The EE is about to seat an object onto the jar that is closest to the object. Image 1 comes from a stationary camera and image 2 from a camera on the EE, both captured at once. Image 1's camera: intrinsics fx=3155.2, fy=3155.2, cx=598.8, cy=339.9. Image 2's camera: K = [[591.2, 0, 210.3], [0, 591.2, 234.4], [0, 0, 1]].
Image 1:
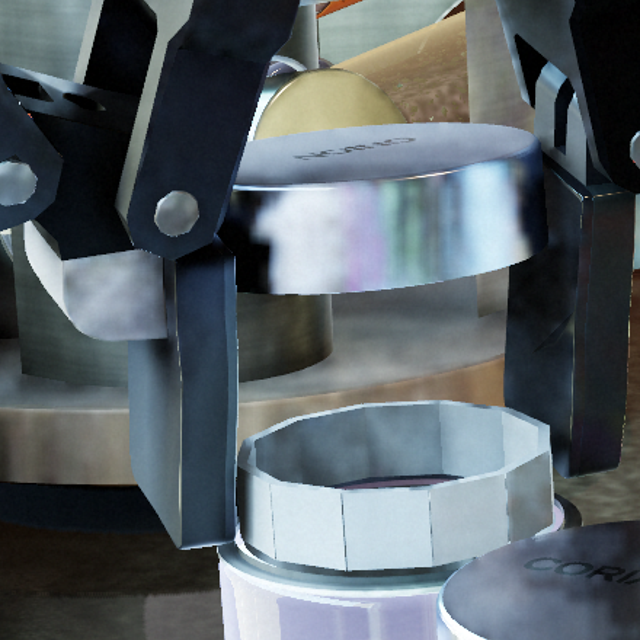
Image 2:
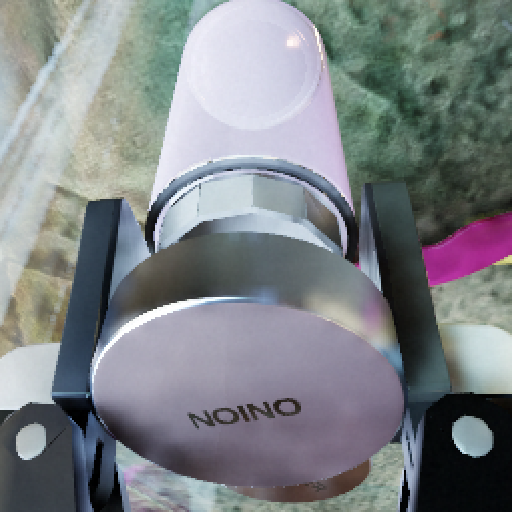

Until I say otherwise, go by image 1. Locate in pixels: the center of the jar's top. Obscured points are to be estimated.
(394, 444)
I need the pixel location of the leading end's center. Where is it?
(366, 256)
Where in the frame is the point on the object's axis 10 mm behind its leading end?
(358, 173)
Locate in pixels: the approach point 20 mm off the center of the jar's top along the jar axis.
(384, 279)
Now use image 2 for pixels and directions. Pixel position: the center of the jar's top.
(249, 282)
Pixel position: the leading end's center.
(247, 340)
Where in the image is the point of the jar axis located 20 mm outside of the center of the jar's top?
(247, 371)
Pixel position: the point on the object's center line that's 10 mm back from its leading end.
(245, 394)
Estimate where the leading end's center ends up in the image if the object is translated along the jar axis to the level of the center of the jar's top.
(249, 247)
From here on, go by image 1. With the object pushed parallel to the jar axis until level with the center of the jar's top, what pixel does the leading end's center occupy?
(377, 423)
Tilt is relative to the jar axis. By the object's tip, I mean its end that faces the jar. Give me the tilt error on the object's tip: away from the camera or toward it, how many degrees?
Toward the camera, 3°
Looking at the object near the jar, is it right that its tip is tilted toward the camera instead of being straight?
Yes
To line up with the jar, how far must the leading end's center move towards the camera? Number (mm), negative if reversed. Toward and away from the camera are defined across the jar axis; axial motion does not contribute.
9
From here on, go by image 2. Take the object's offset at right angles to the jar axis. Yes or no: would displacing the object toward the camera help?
No
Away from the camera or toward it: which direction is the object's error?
Toward the camera.
